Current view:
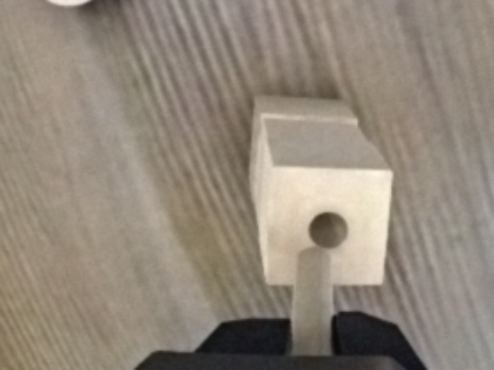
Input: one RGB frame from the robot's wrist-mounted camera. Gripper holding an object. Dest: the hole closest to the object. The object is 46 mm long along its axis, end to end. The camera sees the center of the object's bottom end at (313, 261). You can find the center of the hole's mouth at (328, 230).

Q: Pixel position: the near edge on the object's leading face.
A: (308, 246)
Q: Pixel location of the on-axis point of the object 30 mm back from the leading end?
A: (312, 335)
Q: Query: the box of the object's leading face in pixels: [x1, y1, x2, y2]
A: [295, 245, 332, 277]
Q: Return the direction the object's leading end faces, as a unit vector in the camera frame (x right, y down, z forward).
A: [-0.08, -0.26, 0.96]
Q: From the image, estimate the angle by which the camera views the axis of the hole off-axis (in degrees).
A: 24°
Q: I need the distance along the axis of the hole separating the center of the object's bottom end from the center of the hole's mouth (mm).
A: 2.8 mm
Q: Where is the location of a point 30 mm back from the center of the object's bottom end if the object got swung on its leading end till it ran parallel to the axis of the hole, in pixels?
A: (333, 323)
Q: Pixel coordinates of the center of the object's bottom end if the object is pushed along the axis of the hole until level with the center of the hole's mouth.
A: (312, 256)
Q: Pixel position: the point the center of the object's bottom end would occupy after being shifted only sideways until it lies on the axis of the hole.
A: (330, 235)
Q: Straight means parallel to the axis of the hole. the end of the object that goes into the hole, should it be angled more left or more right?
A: left
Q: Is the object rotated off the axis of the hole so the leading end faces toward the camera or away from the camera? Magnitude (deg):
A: toward, 2°
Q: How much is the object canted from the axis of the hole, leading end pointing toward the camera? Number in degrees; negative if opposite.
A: 2
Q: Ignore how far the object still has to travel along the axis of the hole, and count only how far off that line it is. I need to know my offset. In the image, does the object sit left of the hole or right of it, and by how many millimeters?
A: Left of it, 5.7 mm
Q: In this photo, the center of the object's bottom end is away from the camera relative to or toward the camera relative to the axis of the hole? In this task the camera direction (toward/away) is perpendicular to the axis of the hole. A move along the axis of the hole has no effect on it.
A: away
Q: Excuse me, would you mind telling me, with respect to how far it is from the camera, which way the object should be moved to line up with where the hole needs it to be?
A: Nearer the camera
